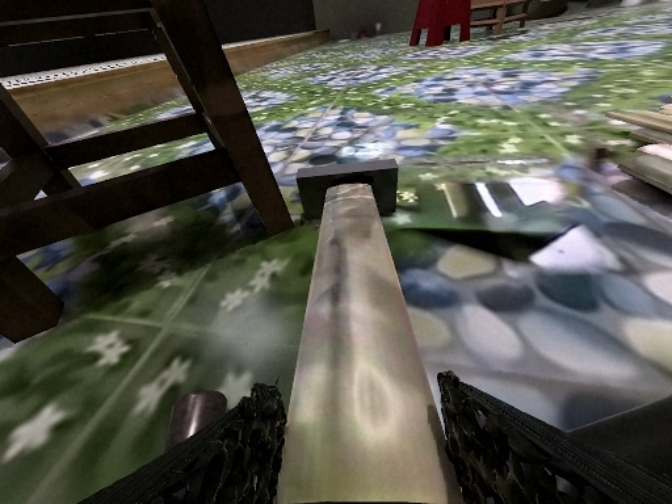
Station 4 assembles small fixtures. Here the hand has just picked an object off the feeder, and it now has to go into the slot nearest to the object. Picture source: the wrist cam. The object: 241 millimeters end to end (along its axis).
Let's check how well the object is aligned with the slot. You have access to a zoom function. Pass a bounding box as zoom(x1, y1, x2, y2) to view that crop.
zoom(230, 120, 460, 350)
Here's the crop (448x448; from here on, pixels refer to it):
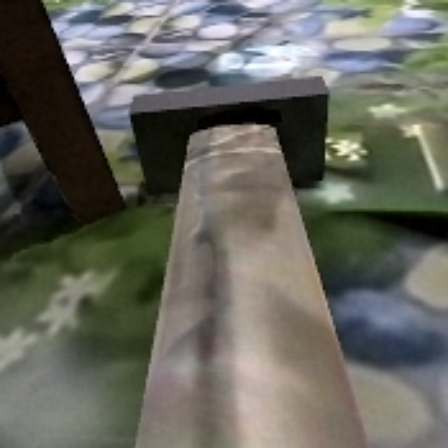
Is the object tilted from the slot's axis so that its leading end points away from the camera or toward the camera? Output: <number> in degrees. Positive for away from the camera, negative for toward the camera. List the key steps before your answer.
Leading end at (231, 133)
50 mm back along its center line: (233, 166)
If it were straight, that would be at (235, 184)
The difference has a component of 17.5 px toward the camera
At about 1.82 px/mm, that's 17.5 / 1.82 = 9.6 mm
Its tail end leans asin(9.6 / 50) = 11° that way, so its leading end points away from the camera
Answer: 11
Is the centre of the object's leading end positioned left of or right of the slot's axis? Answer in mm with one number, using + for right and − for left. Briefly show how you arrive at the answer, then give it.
Leading end at (231, 133), slot at (239, 117)
Gap along the axis ≈ 8.8 mm
Pushed straight in, it lands at (231, 125)
Its miss has a component of 8.4 px left
Scale that way ≈ 1.81 px/mm
Offset = 8.4 / 1.81 = 4.6 mm
Answer: -4.6
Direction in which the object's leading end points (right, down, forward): [0.03, -0.53, 0.85]
